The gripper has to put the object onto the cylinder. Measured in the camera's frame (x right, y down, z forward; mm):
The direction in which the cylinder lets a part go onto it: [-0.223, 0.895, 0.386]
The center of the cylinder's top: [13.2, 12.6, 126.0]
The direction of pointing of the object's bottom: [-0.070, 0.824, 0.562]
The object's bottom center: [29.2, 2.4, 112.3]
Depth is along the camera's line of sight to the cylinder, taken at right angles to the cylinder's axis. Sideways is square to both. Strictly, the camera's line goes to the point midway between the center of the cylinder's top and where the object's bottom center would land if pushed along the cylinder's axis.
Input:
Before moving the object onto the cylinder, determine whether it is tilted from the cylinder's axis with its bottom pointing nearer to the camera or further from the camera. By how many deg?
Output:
Further, 13 deg
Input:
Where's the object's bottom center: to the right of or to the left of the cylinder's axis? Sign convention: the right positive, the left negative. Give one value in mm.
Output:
14.2
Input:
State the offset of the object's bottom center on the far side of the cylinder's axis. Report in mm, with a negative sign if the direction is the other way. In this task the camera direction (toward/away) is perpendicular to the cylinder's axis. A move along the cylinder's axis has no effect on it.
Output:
-4.5
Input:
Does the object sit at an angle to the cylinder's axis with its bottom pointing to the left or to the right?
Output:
Right
